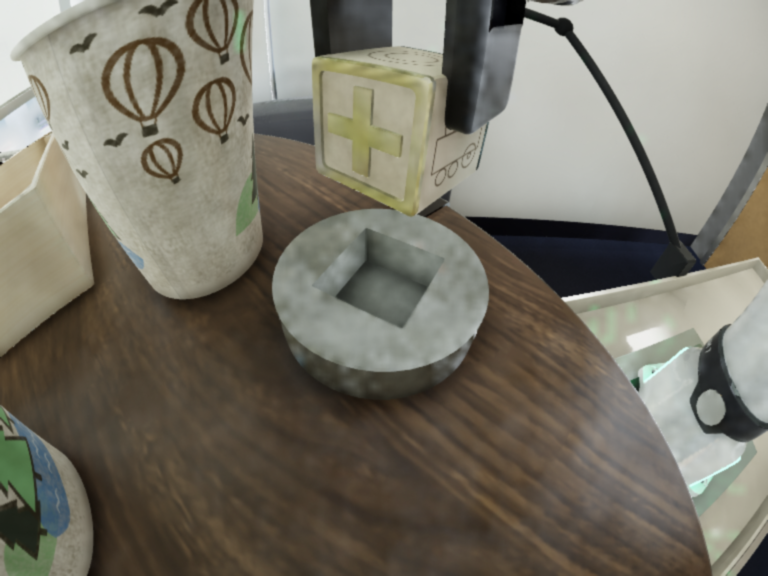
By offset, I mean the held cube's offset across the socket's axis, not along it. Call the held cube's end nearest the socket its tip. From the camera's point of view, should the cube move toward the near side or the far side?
Toward the far side.
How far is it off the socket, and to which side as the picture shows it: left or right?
3.3 mm to the right
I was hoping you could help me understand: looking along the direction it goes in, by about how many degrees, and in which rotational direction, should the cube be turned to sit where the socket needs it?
10° counterclockwise
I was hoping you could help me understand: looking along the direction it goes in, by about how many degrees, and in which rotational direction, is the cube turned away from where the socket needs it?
10° clockwise
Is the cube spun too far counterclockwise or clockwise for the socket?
Clockwise
